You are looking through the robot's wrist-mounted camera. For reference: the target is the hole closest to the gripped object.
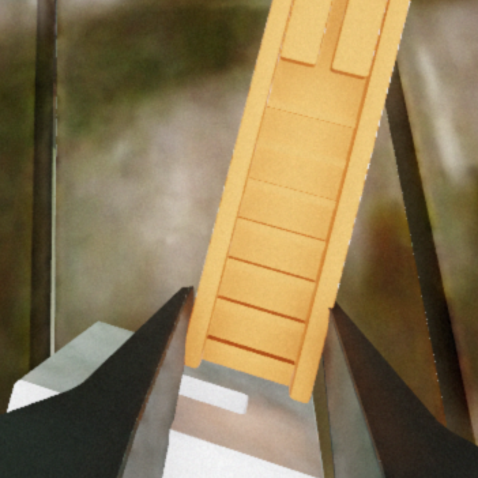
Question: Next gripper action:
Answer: Tilt the gripped object's back end 4° away from the camera, pivoting on its leading end. Shift the gripped object 8 mm left and 1 mm away from the camera. Then slide it straight in.
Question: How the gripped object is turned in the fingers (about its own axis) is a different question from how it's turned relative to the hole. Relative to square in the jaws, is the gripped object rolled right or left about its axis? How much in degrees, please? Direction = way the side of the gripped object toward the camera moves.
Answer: left, 2°
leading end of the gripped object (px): [243, 375]
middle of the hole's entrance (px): [182, 384]
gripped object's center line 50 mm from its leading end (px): [328, 44]
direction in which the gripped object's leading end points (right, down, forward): [-0.25, 0.97, -0.03]
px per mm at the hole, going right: 6.8
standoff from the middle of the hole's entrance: 4 mm
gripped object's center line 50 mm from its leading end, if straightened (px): [321, 48]
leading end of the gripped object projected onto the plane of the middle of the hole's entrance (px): [237, 402]
